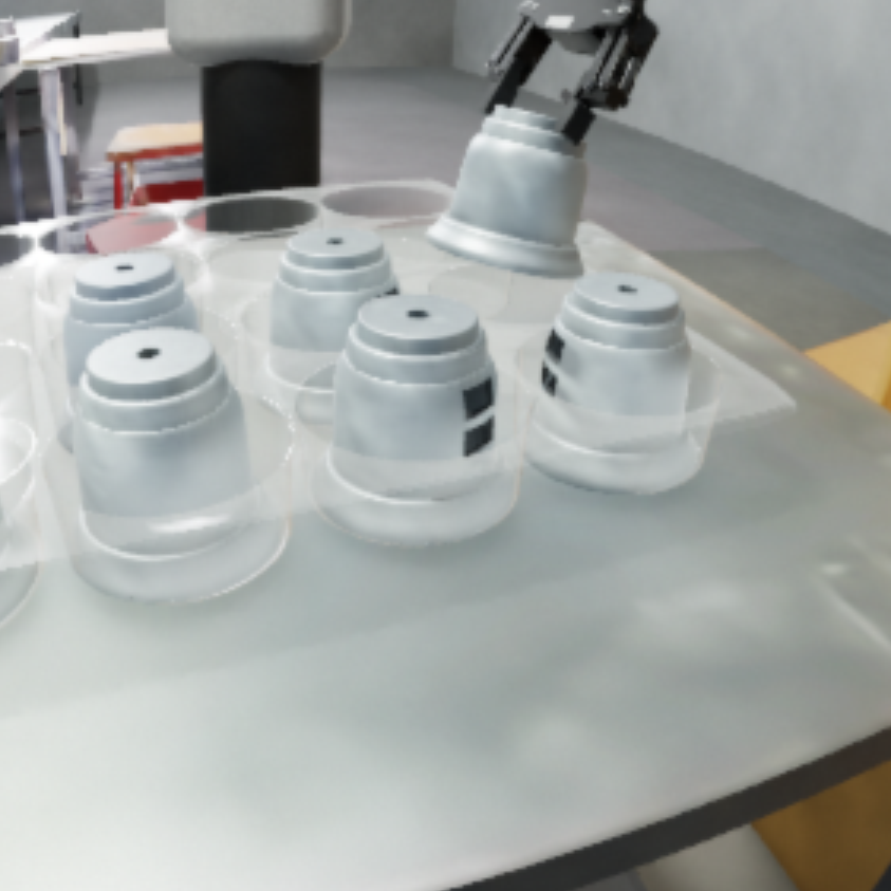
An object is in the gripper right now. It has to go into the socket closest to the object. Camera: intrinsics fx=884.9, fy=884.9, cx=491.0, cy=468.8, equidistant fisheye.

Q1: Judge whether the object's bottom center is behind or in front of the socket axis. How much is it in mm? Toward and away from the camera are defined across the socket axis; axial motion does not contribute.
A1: Unclear from this view: probably between 7.0 mm in front and 15.0 mm behind. A closer look or another angle would help.
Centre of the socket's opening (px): (516, 290)
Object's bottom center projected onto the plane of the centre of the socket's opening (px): (502, 288)
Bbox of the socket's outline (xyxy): [428, 262, 605, 323]
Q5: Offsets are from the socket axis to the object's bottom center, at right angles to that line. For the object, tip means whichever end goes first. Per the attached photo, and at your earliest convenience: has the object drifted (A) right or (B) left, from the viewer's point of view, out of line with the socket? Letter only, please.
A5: B
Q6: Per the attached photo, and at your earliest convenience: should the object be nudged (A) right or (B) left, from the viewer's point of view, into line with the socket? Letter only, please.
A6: A
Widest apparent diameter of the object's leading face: 163 px
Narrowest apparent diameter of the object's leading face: 24 px
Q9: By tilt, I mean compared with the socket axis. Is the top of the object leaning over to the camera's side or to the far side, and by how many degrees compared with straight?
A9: To the far side, 9 degrees.
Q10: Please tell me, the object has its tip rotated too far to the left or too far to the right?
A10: Too far to the left.
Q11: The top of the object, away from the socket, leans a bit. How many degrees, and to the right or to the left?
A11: 10° to the right
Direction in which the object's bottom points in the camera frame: [-0.23, 0.90, 0.38]
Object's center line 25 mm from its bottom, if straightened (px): (507, 214)
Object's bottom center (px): (504, 256)
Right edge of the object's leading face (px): (583, 276)
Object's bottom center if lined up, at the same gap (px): (519, 258)
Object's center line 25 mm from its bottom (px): (515, 214)
